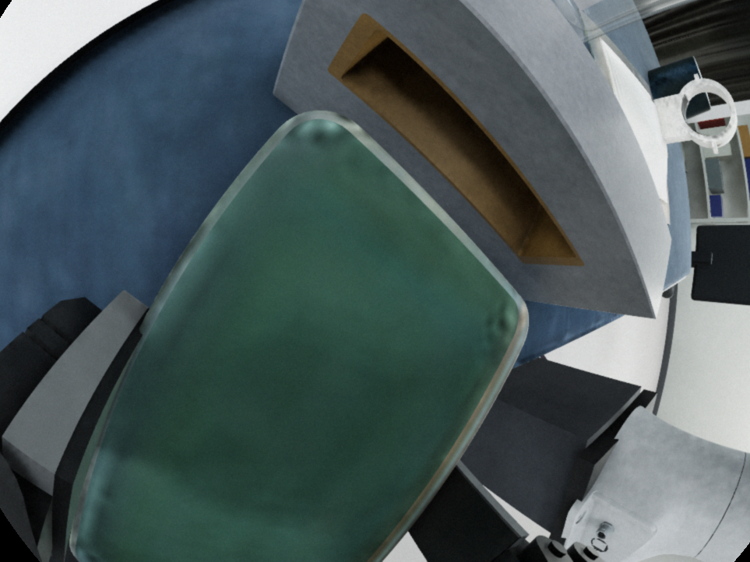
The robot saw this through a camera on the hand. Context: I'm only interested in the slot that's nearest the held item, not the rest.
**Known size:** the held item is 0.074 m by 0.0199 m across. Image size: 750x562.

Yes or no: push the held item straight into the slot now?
No. Turn the held item 5° counterclockwise, as seen from its tail end. Then guide it straight in.

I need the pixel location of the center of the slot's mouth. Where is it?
(471, 166)

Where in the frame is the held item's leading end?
(431, 229)

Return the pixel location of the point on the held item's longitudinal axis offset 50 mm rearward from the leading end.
(309, 429)

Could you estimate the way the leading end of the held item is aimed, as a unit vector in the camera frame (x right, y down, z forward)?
[0.51, -0.82, 0.24]

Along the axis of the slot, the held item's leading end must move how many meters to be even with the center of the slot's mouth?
0.020 m

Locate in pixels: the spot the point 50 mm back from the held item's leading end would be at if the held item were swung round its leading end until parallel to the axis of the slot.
(305, 426)

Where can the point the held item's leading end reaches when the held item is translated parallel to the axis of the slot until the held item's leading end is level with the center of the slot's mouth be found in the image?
(470, 165)

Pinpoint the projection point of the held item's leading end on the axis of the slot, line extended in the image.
(433, 230)
